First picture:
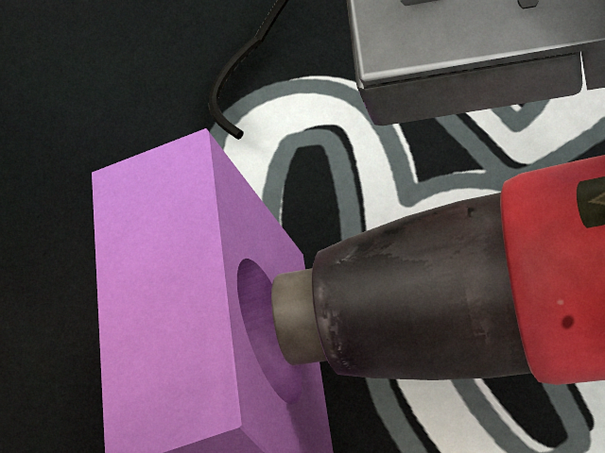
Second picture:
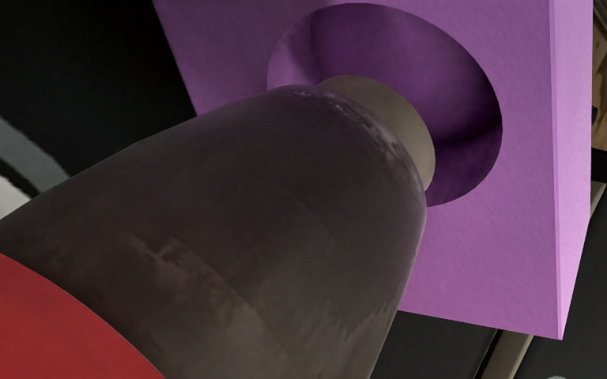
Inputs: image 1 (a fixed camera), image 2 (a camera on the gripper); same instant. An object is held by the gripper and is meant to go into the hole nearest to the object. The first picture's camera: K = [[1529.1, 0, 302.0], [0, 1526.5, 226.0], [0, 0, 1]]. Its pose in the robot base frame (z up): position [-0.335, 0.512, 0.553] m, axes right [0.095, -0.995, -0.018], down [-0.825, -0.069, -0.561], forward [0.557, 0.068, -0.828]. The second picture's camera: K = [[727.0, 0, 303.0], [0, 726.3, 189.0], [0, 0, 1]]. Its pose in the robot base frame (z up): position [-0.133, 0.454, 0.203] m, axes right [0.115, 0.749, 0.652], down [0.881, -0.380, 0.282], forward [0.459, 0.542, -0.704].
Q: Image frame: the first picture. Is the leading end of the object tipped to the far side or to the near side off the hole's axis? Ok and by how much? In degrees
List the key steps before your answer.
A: If it were straight, the object would be seen about 74° from end-on
It's seen about 76° from end-on
Its tail end leans 76 - 74 = 2° to the far side, so its leading end points to the near side
Final answer: 2° to the near side
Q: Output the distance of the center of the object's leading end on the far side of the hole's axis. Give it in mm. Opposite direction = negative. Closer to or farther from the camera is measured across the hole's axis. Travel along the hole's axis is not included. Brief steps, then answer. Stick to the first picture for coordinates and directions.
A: The first picture: leading end at (284,320), hole at (270,330)
The second picture: leading end at (367,141), hole at (377,115)
Let g be the gap along the axis, d the offset away from the first picture's camera, and s the offset downward in the first picture
s ≈ -2.0 mm
In the first picture it looks 5.7 mm out along the axis: 0.96 g + 0.29 d = 5.7
In the second picture it looks 5.8 mm out along the axis: 0.67 g + 0.7 d - 0.26 s = 5.8
Solving: g = 5.1 mm, d = 2.6 mm
Final answer: 2.6
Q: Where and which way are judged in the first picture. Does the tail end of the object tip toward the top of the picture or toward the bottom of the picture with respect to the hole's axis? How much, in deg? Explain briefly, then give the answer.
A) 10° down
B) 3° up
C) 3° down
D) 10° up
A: Leading end at (284,320)
50 mm back along its center line: (426,296)
If it were straight, that would be at (419,273)
The difference has a component of 24.9 px toward the bottom of the picture
At about 2.98 px/mm, that's 24.9 / 2.98 = 8.4 mm
Its tail end leans asin(8.4 / 50) = 10° that way, so its leading end points toward the top of the picture
Final answer: A
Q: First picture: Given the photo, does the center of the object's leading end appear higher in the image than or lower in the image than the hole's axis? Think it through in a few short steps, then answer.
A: Leading end at (284,320), hole at (270,330)
Gap along the axis ≈ 5.1 mm
Pushed straight in, it lands at (270,324)
Its miss has a component of 5.7 px toward the top of the picture
Scale that way ≈ 2.91 px/mm
Offset = 5.7 / 2.91 = 2.0 mm
Final answer: higher
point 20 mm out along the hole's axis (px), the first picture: (323,312)
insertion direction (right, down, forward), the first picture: [-0.91, 0.33, 0.24]
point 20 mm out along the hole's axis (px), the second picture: (343,174)
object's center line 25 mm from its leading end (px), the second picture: (304,206)
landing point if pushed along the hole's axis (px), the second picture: (375,127)
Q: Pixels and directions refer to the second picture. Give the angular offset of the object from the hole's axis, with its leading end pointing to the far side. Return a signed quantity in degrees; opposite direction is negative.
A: 1
